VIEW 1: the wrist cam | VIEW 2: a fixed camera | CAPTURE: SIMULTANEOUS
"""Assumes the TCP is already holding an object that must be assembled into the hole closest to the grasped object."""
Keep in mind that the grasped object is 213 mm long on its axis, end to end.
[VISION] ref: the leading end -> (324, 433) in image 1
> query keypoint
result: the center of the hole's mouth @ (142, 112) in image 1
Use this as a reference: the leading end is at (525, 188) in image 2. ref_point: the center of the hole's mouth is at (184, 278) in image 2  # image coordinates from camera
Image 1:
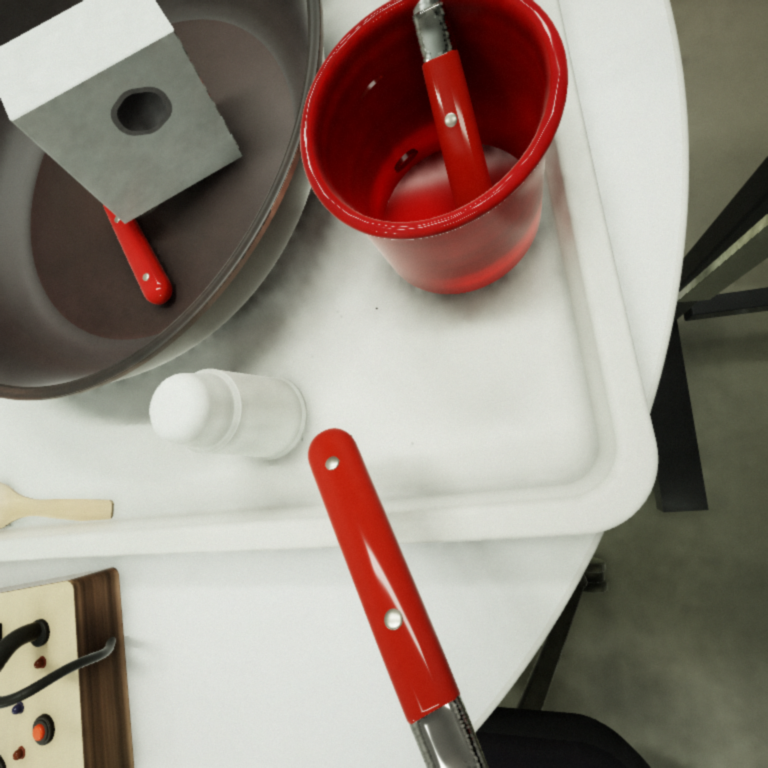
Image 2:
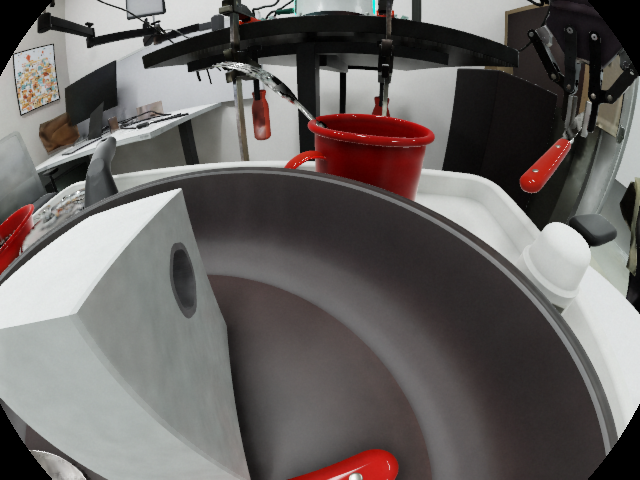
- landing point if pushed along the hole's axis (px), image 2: (182, 270)
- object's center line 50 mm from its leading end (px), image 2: (551, 159)
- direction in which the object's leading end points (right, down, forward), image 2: [-0.84, 0.55, -0.05]
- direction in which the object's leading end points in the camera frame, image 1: [-0.38, -0.66, 0.64]
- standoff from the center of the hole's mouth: 189.8 mm
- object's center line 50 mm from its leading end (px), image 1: (376, 561)
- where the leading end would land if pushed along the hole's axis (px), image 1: (140, 106)
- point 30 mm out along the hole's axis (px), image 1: (164, 151)

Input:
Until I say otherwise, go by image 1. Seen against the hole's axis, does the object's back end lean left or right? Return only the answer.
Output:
left

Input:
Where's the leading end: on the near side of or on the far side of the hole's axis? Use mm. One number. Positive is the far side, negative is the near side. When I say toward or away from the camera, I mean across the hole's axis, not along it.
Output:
-2.5

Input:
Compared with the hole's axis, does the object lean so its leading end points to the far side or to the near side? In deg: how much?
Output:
far side, 23°

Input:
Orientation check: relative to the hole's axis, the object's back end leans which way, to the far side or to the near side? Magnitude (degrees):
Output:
near side, 23°

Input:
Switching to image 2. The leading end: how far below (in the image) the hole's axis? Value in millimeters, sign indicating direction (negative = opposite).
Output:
-2.6

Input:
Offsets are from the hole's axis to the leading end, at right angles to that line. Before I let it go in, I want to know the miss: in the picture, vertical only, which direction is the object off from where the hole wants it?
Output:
Up
